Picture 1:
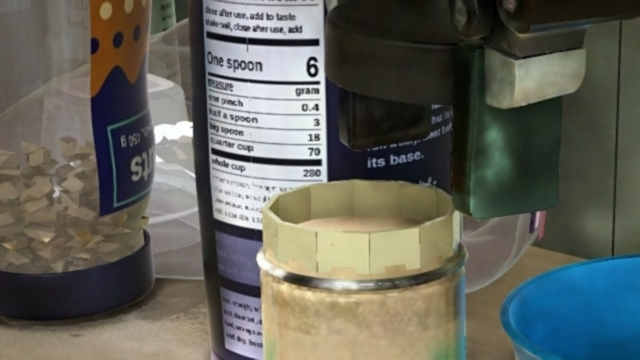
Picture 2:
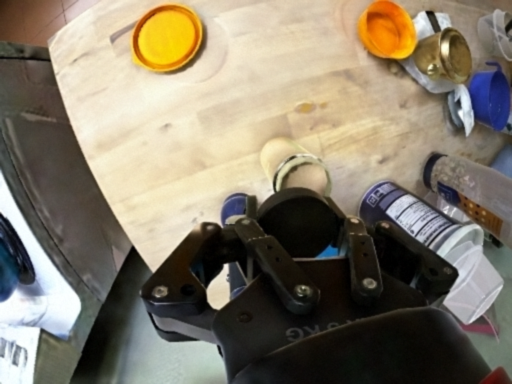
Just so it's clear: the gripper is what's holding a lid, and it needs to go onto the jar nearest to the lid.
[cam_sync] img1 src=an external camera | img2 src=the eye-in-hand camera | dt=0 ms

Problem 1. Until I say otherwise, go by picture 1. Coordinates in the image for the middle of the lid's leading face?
(440, 75)
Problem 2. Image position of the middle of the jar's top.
(360, 205)
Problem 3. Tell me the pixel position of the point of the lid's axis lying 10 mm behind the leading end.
(442, 30)
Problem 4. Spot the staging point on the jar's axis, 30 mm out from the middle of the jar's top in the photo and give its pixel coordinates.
(358, 74)
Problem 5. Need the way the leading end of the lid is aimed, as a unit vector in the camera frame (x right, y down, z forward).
[-0.02, 0.95, 0.32]
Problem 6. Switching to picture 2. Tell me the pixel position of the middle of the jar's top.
(306, 187)
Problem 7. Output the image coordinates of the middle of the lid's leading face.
(293, 222)
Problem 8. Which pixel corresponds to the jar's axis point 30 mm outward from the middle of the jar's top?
(319, 205)
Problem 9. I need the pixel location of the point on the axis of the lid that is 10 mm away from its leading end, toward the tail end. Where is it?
(296, 231)
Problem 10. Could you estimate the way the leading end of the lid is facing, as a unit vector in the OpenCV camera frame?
[-0.02, -0.40, 0.92]
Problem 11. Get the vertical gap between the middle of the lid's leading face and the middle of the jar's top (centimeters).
3.15 cm
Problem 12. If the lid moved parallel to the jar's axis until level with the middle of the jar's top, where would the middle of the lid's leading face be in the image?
(283, 201)
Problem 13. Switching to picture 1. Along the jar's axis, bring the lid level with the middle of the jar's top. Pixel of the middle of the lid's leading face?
(441, 216)
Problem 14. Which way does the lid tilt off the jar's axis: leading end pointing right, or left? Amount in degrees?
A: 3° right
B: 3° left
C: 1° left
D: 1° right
B
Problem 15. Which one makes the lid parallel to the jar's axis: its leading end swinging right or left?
Right
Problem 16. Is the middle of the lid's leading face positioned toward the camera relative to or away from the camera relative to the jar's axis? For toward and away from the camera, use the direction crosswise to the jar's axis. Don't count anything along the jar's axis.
Toward
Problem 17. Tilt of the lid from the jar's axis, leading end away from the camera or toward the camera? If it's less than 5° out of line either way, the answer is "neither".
neither
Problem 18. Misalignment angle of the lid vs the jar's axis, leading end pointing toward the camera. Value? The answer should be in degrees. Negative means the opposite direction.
-3
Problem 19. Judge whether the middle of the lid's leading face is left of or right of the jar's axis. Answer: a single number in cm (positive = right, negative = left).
1.78
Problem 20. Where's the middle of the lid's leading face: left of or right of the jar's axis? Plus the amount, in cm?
Right, 1.78 cm
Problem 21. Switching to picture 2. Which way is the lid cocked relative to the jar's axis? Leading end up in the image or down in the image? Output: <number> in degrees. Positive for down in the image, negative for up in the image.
-1
